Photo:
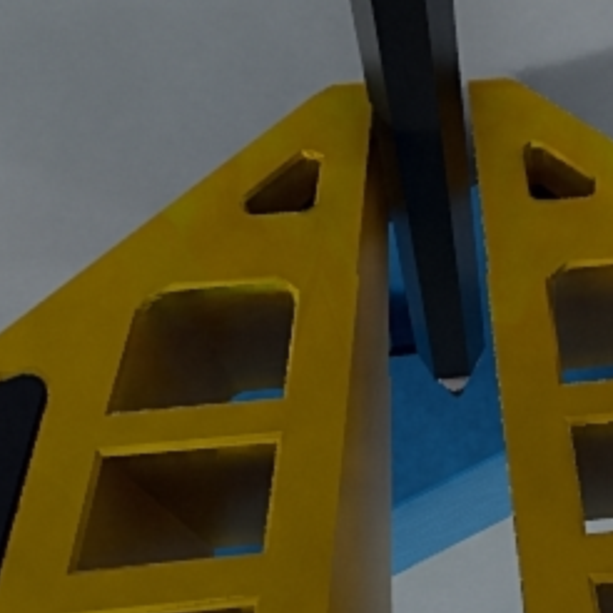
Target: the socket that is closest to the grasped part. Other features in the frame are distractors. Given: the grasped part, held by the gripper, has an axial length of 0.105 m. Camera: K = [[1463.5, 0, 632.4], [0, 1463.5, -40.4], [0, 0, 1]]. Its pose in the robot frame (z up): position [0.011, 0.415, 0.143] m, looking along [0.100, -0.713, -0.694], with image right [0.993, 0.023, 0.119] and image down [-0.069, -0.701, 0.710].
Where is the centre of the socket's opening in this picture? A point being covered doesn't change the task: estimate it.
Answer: [401, 319]
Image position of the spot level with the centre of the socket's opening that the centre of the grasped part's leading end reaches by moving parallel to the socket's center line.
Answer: [458, 403]
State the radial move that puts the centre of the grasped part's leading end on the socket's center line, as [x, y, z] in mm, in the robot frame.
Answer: [-6.4, 2.9, -10.3]
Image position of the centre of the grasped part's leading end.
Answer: [457, 392]
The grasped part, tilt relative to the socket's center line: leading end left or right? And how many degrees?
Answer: Right, 2°
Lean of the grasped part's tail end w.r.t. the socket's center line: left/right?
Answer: Left
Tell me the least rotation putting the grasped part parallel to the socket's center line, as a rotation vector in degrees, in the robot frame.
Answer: [7, 0, -1]
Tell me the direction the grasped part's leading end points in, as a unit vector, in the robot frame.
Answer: [-0.01, -0.99, -0.14]
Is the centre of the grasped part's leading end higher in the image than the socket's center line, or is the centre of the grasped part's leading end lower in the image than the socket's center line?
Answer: Lower
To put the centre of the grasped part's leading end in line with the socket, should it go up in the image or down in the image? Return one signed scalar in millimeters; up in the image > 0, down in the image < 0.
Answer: +10.0
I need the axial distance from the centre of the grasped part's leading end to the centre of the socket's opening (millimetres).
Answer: 5.4 mm
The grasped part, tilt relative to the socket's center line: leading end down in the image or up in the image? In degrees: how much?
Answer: Down, 7°
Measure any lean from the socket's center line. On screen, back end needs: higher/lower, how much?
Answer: Lower, 7°
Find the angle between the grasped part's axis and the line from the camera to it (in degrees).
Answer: 20°
